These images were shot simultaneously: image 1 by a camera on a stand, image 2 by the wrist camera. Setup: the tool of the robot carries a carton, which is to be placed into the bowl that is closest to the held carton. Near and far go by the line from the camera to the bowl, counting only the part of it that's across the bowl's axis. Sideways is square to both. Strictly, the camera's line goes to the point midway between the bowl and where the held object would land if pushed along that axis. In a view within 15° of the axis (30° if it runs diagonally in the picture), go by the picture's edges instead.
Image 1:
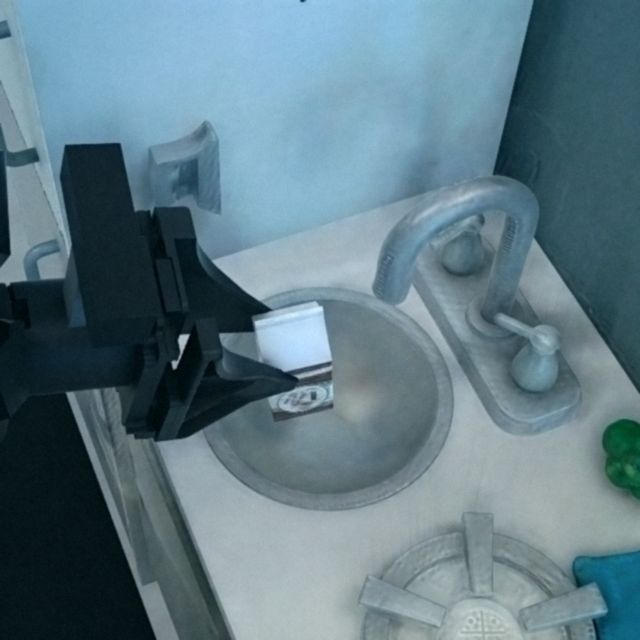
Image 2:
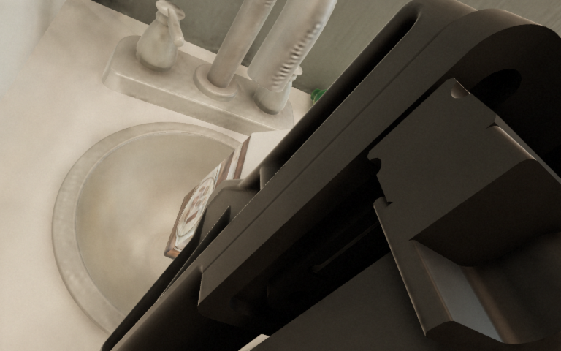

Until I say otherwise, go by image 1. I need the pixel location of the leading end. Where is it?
(296, 387)
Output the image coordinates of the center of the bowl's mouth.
(325, 390)
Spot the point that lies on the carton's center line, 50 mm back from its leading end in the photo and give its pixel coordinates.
(293, 353)
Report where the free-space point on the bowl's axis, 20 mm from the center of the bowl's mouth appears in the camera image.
(327, 373)
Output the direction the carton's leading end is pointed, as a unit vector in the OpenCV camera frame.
[0.03, 0.43, 0.90]
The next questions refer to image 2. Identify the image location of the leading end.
(205, 236)
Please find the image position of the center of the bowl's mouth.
(205, 218)
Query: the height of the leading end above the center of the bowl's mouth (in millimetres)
11.5 mm
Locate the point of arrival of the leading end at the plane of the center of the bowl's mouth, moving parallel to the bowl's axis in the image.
(198, 244)
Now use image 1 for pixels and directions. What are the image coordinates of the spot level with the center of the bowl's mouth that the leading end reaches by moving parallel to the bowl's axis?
(296, 396)
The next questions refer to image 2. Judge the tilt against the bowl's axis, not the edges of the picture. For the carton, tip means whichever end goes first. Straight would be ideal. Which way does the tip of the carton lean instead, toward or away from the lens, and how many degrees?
Away from the lens, 3°
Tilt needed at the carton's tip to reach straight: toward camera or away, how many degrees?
Toward, 3°
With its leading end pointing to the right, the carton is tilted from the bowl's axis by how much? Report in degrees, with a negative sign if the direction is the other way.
-9
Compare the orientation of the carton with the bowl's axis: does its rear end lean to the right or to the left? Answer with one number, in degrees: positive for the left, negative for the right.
-9
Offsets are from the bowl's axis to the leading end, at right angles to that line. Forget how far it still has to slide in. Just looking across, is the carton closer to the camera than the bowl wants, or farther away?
closer
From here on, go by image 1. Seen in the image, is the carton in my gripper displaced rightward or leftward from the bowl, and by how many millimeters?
Leftward, 17.8 mm
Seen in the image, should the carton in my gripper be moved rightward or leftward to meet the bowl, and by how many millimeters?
Rightward, 17.8 mm
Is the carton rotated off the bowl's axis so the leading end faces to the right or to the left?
right
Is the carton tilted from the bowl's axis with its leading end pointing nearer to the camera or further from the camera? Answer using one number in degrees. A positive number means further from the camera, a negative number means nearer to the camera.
9
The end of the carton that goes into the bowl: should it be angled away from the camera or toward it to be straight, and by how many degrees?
Toward the camera, 9°
